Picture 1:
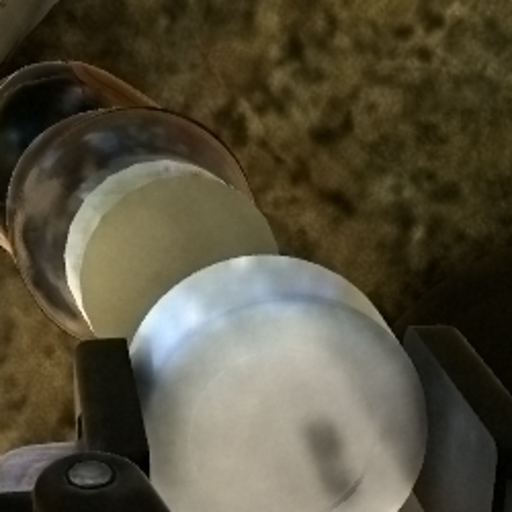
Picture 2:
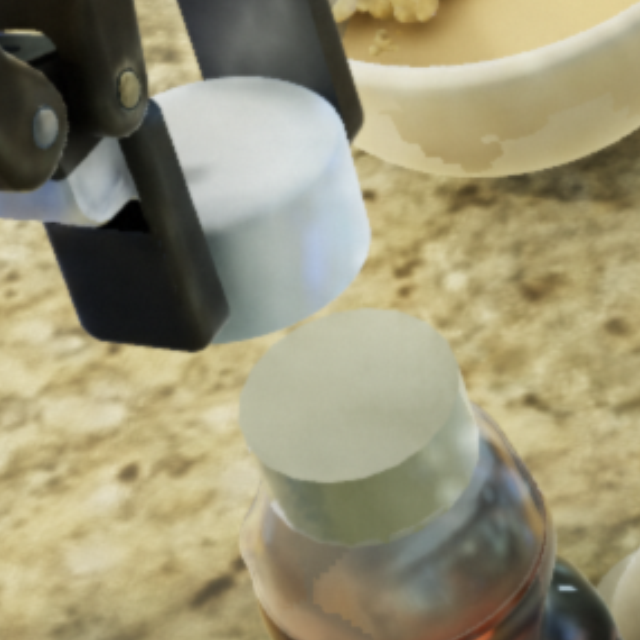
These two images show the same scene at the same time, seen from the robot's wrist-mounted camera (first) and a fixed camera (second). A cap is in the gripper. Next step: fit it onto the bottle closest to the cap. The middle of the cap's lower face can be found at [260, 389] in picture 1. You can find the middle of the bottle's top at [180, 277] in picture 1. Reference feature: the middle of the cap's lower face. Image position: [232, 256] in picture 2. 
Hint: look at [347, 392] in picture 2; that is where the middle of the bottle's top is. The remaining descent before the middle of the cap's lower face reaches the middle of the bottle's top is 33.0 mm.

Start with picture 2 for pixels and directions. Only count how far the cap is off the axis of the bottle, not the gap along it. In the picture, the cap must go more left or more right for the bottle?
More right
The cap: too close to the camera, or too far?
Too far
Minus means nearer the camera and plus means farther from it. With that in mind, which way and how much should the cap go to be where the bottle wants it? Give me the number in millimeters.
-2.7 mm
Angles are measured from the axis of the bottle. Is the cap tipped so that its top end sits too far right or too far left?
right
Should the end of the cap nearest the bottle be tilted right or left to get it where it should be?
right
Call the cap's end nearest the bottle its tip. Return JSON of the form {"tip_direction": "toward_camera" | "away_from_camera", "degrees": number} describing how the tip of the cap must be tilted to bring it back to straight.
{"tip_direction": "away_from_camera", "degrees": 6.6}
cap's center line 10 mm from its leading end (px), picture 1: [271, 414]
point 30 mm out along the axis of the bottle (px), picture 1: [229, 328]
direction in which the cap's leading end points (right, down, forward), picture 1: [-0.02, -0.24, 0.97]
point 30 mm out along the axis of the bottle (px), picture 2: [300, 260]
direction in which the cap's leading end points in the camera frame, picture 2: [0.20, 0.75, 0.63]
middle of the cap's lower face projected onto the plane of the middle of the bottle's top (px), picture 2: [287, 400]
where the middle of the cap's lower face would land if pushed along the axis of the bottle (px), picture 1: [201, 325]
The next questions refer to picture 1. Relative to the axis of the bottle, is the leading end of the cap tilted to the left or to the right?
right
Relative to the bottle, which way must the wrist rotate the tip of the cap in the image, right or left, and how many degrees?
Left, 8.9 degrees
